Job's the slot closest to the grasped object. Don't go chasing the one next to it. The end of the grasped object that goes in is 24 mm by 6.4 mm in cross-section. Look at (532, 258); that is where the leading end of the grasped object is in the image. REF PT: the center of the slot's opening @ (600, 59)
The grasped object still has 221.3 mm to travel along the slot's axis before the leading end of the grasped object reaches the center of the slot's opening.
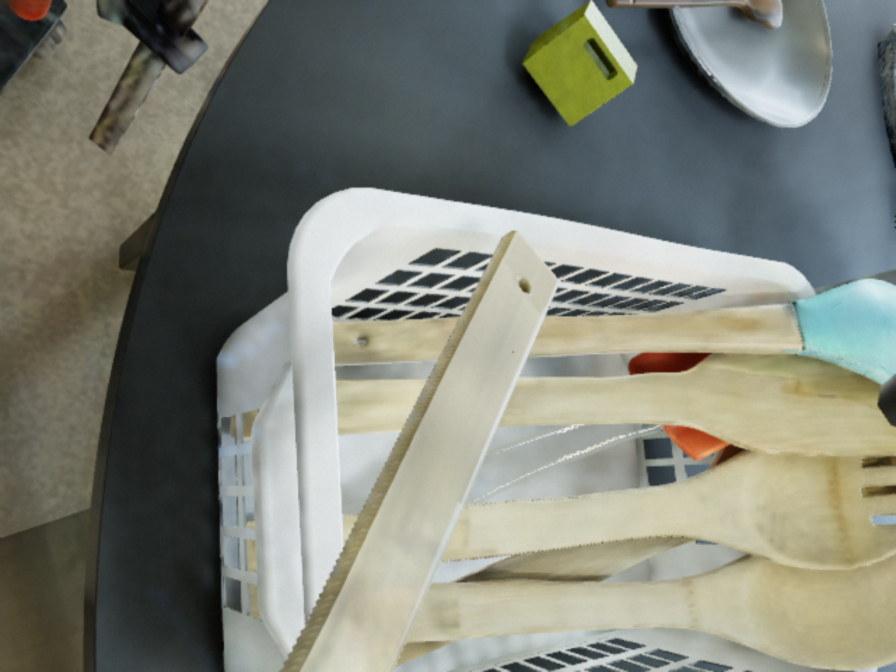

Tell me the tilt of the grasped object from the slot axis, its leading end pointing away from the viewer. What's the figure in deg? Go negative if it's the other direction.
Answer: -1.1
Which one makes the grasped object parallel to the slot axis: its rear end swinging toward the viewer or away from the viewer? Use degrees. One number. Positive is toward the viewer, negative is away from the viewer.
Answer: 1.1
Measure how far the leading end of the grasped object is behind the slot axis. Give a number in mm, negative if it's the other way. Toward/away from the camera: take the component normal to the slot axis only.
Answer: -2.7
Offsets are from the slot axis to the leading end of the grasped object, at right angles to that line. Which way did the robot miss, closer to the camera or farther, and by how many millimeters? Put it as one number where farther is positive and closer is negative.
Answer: -2.7 mm
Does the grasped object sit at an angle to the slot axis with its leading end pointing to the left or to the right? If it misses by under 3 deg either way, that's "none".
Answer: right
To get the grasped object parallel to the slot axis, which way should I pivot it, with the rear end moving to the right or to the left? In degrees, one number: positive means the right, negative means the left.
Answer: 4.6
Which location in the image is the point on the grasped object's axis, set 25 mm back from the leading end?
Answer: (511, 298)
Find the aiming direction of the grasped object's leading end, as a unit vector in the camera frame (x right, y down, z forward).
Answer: [0.33, -0.55, 0.77]
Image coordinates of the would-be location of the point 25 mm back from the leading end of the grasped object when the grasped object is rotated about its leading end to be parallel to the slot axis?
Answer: (518, 299)
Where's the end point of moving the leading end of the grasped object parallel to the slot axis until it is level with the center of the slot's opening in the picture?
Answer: (602, 54)
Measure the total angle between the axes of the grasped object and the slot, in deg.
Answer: 4.7
